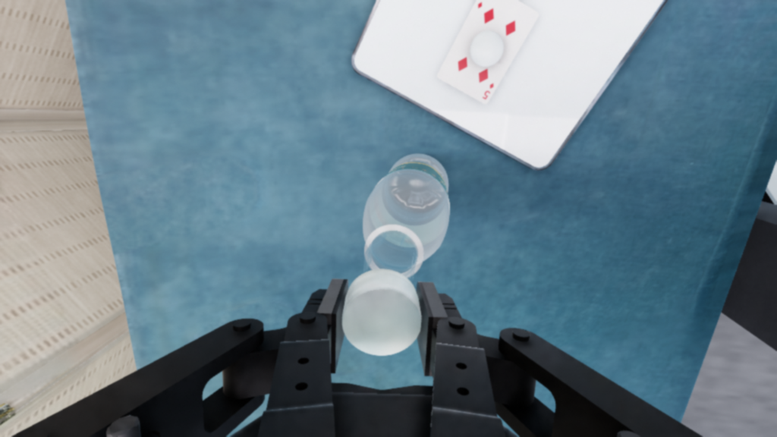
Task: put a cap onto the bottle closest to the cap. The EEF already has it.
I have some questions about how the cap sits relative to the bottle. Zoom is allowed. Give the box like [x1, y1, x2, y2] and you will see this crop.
[300, 210, 460, 370]
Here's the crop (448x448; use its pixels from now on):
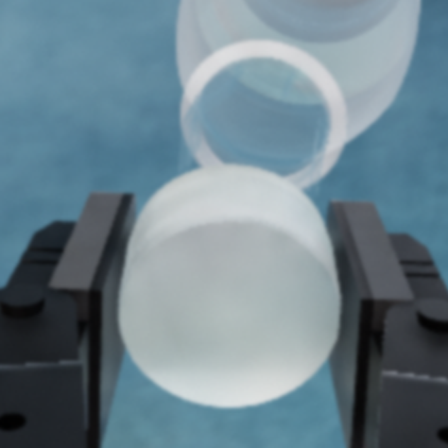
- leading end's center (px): x=229, y=252
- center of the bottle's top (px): x=249, y=158
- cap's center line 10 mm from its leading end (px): x=229, y=290
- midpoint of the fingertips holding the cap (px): x=229, y=272
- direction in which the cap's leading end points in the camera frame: [-0.01, -0.33, 0.94]
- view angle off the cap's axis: 33 degrees
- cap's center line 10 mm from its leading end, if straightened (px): x=218, y=286
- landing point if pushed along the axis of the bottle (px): x=247, y=200
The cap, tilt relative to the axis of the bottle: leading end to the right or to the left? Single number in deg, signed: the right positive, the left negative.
-10
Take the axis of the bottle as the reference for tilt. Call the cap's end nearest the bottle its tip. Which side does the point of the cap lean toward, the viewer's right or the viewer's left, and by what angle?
The viewer's left, 10°
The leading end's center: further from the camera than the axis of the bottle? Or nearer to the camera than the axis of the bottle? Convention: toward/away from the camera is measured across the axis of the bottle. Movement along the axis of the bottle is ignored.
further
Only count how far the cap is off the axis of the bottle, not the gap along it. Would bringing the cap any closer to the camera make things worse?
No
